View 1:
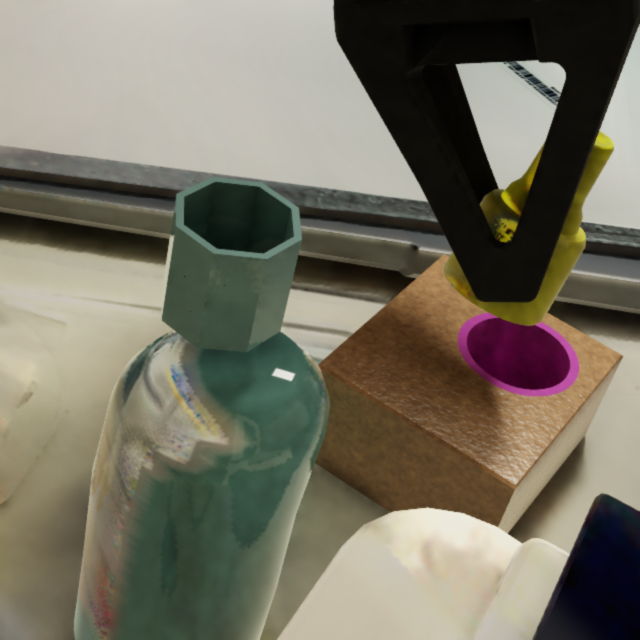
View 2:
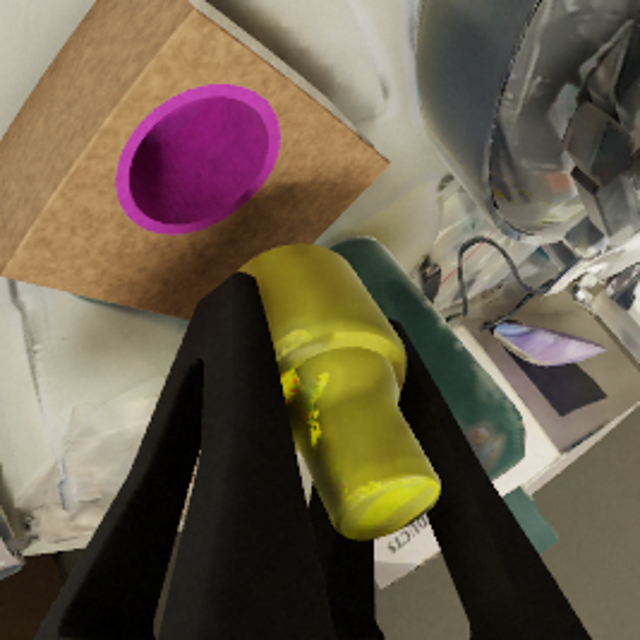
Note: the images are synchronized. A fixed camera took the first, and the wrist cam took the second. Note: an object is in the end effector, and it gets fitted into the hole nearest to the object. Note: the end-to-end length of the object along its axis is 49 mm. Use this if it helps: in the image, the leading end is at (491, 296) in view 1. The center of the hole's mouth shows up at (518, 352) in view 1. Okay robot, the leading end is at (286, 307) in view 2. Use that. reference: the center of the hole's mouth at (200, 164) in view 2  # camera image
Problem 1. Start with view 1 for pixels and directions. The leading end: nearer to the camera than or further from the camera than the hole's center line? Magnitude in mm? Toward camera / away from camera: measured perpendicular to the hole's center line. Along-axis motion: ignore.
Nearer, 14.3 mm

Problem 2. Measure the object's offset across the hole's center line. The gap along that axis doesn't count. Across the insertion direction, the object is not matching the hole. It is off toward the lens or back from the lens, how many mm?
Toward the lens, 14.3 mm.

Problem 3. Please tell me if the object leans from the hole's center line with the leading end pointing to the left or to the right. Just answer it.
Left

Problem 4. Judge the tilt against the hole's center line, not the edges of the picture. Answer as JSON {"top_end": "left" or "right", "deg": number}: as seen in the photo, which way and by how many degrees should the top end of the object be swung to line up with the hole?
{"top_end": "left", "deg": 9}

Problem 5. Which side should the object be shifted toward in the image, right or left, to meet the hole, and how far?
Right, 12.2 mm

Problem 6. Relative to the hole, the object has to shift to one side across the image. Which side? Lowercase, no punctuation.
right

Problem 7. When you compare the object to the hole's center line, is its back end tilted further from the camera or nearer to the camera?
Further
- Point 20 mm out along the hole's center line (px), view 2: (245, 232)
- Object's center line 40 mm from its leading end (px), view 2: (365, 465)
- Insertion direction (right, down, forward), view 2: [-0.48, -0.74, 0.48]
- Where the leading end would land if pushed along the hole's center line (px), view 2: (229, 220)
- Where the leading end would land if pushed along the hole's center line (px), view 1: (465, 366)
